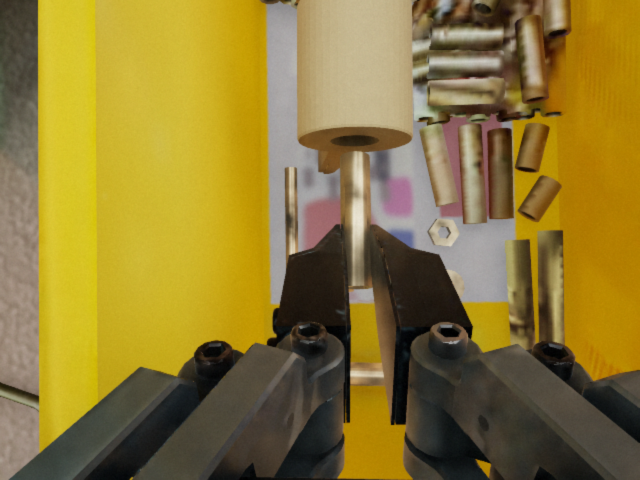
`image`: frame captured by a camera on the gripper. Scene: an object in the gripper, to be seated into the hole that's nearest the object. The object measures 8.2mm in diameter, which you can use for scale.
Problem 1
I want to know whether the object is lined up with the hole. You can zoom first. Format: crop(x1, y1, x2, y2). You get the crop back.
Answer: crop(250, 120, 430, 300)
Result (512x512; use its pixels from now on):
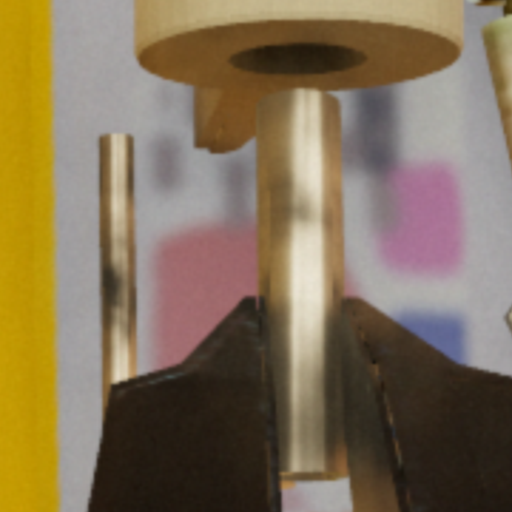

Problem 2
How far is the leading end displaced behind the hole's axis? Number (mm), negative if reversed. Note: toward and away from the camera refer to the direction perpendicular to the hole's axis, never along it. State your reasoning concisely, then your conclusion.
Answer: Leading end at (298, 105), hole at (297, 60)
Gap along the axis ≈ 3.0 mm
Pushed straight in, it lands at (298, 76)
Its miss has a component of 15.9 px away from the viewer
Scale that way ≈ 2.29 px/mm
Offset = 15.9 / 2.29 = 6.9 mm
So: 6.9

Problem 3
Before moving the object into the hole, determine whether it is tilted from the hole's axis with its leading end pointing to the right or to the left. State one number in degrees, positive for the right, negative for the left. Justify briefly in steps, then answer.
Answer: Leading end at (298, 105)
30 mm back along its center line: (303, 403)
If it were straight, that would be at (299, 407)
The difference has a component of 3.2 px to the right
At about 10.35 px/mm, that's 3.2 / 10.35 = 0.3 mm
Its tail end leans asin(0.3 / 30) = 1° that way, so its leading end points to the left
So: -1

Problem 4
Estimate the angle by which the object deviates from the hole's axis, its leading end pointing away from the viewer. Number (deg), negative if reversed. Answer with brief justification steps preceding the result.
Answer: If it were straight, the object would be seen about 79° from end-on
It's seen about 68° from end-on
Its tail end leans 79 - 68 = 11° toward the viewer, so its leading end points away from the viewer
So: 11
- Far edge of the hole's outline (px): (297, 75)
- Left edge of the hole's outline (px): (227, 61)
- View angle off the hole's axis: 77°
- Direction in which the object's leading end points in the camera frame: [0.00, -0.98, 0.21]
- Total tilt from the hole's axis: 11°
